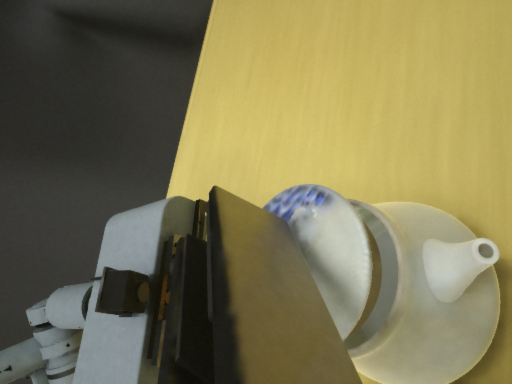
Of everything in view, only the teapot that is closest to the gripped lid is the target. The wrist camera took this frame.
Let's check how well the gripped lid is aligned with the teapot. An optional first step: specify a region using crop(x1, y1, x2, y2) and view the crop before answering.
crop(170, 84, 470, 384)
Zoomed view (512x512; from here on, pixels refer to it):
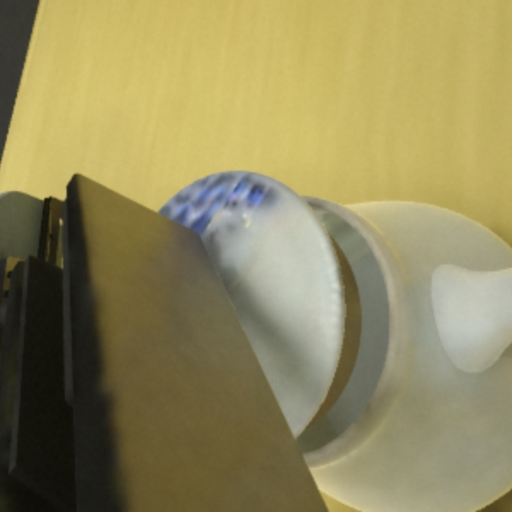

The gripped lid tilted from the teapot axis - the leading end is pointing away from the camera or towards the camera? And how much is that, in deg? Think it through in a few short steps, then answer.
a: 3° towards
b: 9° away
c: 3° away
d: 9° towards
If it were straight, the gripped lid would be seen about 41° from end-on
It's seen about 38° from end-on
Its back end leans 41 - 38 = 3° towards the camera, so its leading end points away from the camera
Final answer: c

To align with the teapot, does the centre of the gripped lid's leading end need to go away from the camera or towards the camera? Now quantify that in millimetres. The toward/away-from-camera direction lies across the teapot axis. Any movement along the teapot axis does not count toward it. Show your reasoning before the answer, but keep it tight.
Leading end at x=259, y=319, teapot at x=273, y=322
Gap along the axis ≈ 3.9 mm
Pushed straight in, it lands at x=270, y=321
Its miss has a component of 3.4 px away from the camera
Scale that way ≈ 3.37 px/mm
Offset = 3.4 / 3.37 = 1.0 mm
Final answer: towards, 1.0 mm
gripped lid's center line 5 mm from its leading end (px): x=245, y=316
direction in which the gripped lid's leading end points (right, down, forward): [0.74, 0.24, 0.63]
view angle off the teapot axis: 40°
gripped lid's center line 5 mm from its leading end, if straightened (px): x=245, y=315
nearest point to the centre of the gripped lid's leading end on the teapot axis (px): x=263, y=319
